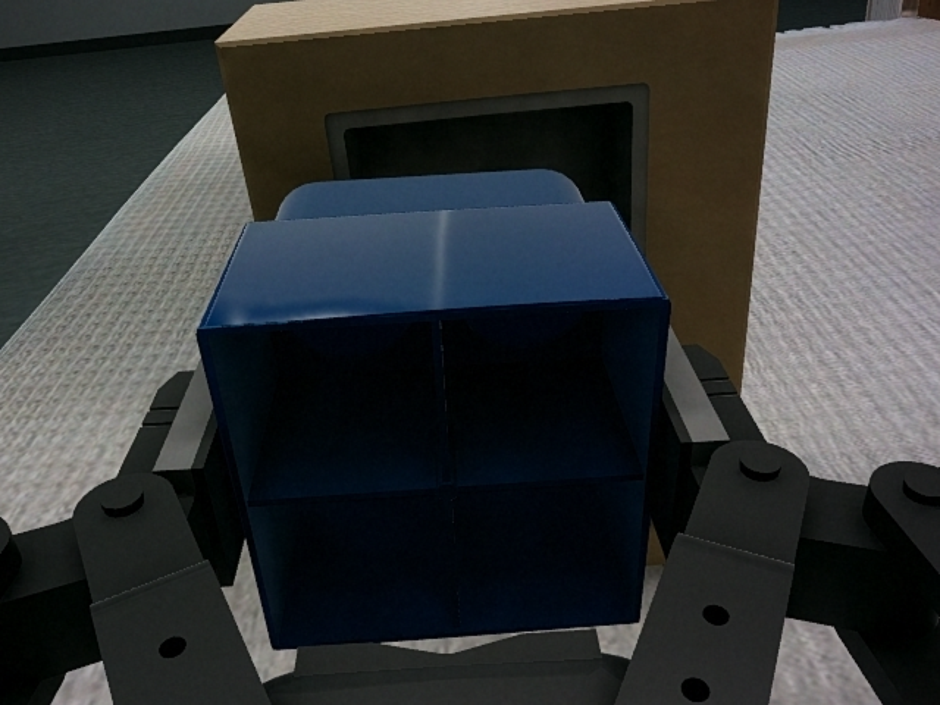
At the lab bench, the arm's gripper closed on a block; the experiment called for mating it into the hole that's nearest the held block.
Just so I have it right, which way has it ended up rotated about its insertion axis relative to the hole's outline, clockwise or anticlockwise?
Clockwise
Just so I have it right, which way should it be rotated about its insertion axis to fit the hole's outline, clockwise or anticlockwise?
Anticlockwise
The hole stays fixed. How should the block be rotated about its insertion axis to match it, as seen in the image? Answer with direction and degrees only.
counterclockwise 2 degrees
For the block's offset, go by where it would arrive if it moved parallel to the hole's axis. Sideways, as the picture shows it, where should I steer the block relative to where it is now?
Further right
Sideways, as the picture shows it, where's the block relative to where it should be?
Too far left
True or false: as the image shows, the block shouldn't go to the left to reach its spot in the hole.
True
